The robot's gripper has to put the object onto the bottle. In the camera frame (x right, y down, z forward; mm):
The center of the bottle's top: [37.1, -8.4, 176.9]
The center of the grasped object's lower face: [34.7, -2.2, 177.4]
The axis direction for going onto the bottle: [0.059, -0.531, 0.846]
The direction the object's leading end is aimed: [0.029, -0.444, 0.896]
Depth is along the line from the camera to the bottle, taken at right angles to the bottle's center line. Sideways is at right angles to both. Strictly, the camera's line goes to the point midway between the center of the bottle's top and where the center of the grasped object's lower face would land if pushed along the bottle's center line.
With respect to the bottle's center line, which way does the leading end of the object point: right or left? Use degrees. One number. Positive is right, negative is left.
-3.2
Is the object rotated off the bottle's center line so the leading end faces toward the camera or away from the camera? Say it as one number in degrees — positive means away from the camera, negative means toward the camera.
5.0
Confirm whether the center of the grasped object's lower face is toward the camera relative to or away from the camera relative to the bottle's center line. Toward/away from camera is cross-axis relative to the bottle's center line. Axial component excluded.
Away
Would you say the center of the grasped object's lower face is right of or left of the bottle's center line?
Left
